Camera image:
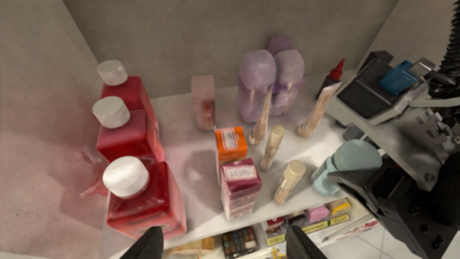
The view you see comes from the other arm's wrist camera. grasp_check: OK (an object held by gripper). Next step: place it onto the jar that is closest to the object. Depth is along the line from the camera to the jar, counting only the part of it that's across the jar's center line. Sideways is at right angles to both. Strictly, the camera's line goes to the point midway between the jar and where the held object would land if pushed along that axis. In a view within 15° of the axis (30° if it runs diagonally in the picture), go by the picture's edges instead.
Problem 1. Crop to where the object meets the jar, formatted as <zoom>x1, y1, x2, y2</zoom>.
<zoom>290, 110, 390, 210</zoom>
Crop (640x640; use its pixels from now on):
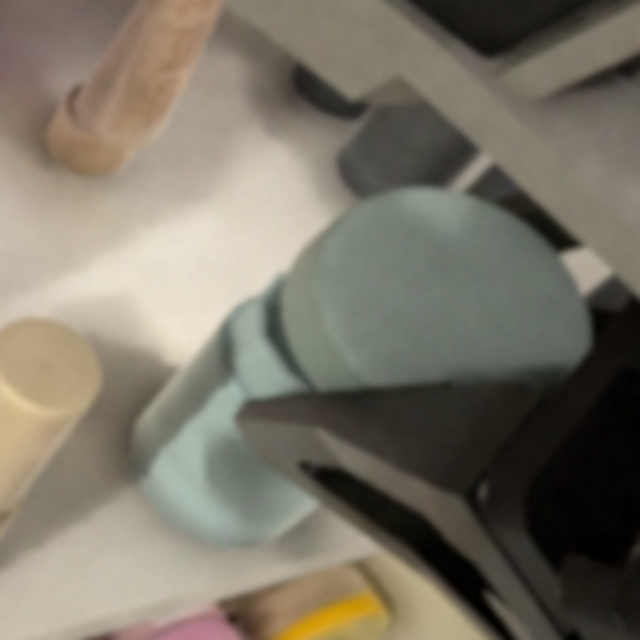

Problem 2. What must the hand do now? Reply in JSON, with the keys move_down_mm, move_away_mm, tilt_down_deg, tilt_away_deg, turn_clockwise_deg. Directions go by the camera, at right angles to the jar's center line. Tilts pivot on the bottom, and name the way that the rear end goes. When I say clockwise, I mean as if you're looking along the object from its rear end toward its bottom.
{"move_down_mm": -5.6, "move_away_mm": 20.8, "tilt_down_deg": -6, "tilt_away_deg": 14, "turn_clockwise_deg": 0}
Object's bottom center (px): x=405, y=328
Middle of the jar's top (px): x=345, y=339
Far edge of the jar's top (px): x=391, y=295
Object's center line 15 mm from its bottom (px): x=449, y=303
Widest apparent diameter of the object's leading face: 274 px
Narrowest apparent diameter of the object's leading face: 210 px
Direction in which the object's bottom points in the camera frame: [0.11, 0.43, 0.90]
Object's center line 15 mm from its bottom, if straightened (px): x=454, y=283
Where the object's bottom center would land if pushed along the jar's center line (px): x=312, y=414
